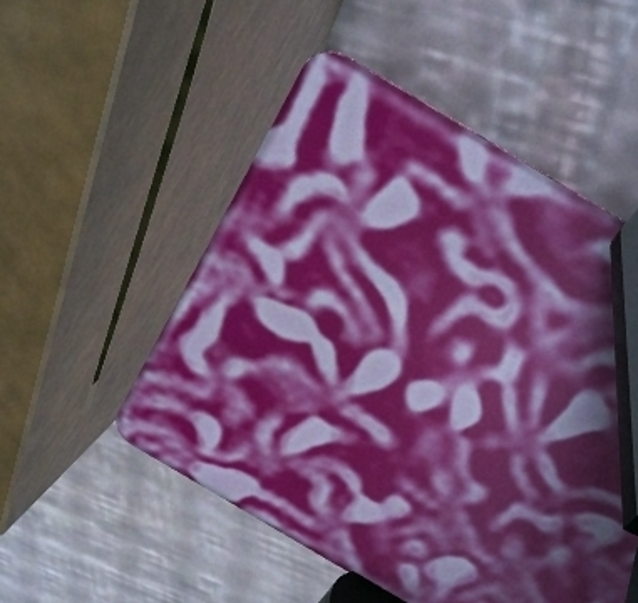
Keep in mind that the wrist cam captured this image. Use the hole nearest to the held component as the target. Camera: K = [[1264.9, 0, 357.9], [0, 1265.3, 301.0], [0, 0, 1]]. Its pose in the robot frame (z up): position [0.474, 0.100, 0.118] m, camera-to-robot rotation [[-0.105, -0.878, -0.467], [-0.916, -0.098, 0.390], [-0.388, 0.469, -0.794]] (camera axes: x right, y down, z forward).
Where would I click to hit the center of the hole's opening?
[154, 190]
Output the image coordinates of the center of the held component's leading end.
[200, 258]
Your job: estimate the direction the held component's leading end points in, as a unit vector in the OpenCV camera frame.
[-0.86, -0.51, -0.07]
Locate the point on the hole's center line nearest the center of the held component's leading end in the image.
[232, 235]
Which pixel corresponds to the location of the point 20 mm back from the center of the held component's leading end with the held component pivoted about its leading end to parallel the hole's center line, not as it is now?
[371, 357]
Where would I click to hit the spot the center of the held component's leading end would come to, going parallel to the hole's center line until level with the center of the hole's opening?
[118, 211]
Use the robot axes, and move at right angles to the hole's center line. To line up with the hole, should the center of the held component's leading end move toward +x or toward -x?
-x
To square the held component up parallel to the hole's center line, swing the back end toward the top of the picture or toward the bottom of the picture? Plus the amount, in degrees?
1° up
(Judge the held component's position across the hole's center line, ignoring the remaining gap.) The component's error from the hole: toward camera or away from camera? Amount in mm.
Toward camera, 6.7 mm.
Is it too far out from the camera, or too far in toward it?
Too far in toward the camera, 6.7 mm.
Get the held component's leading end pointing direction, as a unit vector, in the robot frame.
[0.57, 0.81, 0.15]
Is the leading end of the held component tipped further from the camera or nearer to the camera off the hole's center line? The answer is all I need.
Nearer
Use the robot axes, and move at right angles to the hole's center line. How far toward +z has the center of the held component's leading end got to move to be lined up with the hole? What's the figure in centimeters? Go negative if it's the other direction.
-0.76
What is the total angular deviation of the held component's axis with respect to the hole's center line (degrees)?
12
